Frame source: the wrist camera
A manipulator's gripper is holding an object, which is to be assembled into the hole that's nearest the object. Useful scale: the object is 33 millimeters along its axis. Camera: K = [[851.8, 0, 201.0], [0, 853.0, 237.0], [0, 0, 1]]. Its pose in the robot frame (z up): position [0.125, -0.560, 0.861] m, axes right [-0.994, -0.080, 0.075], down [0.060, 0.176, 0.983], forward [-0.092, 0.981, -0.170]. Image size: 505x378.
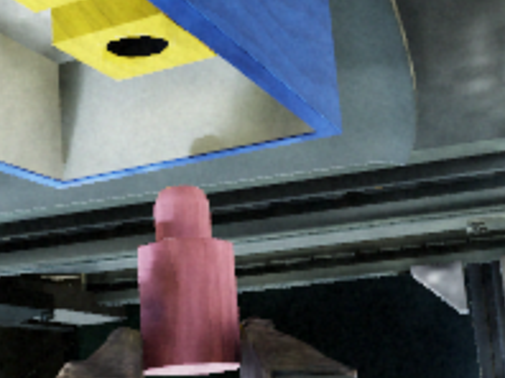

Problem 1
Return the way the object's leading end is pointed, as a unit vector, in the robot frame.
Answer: [-0.01, 0.08, -1.00]

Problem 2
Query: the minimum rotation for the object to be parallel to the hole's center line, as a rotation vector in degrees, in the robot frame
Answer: [-4, -1, 0]

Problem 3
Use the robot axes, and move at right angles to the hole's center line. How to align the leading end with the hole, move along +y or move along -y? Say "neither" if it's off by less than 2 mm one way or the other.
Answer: -y

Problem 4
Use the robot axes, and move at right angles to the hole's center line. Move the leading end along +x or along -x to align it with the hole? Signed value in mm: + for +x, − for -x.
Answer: 6.5

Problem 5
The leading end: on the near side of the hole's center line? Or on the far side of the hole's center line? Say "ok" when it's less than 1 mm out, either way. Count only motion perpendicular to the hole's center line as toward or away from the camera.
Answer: far side

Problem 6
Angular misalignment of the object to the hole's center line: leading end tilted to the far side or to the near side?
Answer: far side

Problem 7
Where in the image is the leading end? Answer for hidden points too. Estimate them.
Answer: [180, 191]

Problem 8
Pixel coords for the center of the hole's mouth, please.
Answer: [137, 51]

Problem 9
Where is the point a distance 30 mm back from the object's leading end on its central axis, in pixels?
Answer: [190, 352]

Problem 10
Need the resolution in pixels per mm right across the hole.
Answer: 5.6

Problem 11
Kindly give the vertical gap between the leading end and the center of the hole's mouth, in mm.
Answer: 24.4 mm

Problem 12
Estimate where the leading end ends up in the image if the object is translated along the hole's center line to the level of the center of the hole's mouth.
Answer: [171, 66]

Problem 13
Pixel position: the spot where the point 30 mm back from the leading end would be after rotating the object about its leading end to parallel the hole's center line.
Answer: [192, 353]
